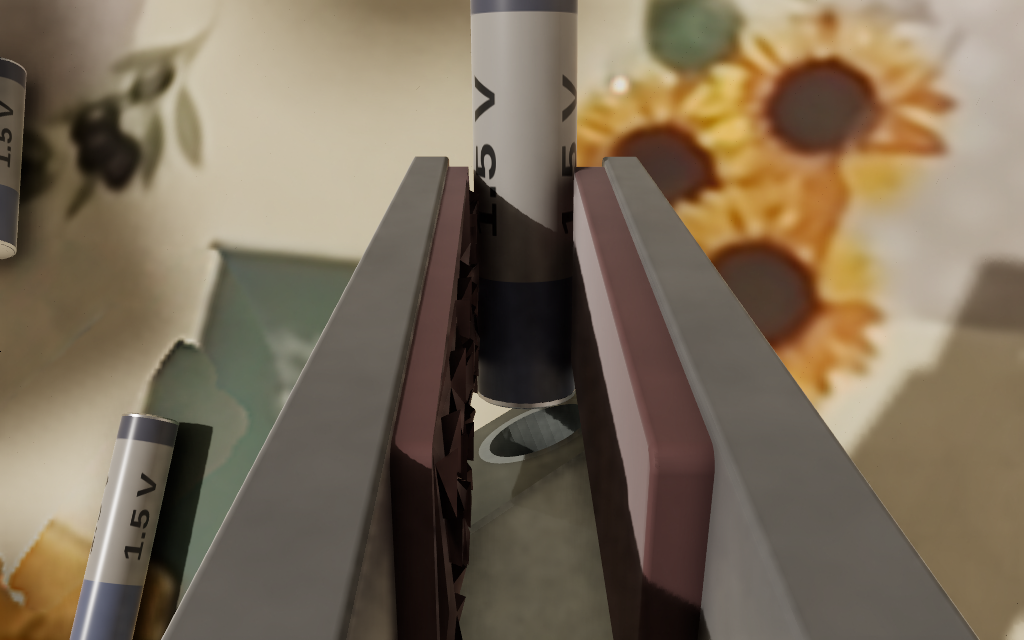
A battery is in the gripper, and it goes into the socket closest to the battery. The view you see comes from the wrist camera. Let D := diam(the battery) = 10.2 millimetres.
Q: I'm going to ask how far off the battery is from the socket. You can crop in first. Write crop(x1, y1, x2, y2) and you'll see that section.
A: crop(260, 40, 740, 520)
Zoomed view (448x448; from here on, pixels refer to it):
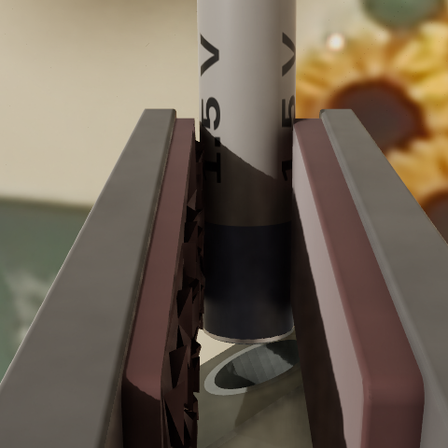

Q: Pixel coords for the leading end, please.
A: [248, 340]

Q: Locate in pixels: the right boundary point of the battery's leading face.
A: [293, 338]

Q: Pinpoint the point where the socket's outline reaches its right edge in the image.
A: [306, 344]

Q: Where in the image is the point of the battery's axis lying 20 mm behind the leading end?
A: [247, 163]

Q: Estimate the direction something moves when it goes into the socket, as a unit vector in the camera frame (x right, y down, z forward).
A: [0.36, 0.90, 0.24]

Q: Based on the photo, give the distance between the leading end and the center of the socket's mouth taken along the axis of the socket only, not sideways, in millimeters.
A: 3.2

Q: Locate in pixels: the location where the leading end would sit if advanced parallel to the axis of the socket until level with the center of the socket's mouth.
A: [258, 365]

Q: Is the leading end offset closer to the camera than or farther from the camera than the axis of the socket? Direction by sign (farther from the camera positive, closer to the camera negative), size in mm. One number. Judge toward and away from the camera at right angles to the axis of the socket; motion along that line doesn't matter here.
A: -0.3

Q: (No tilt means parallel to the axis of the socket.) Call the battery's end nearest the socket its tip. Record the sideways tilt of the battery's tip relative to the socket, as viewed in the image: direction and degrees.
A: Left, 21°

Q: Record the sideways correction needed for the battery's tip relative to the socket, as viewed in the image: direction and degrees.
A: Right, 21°
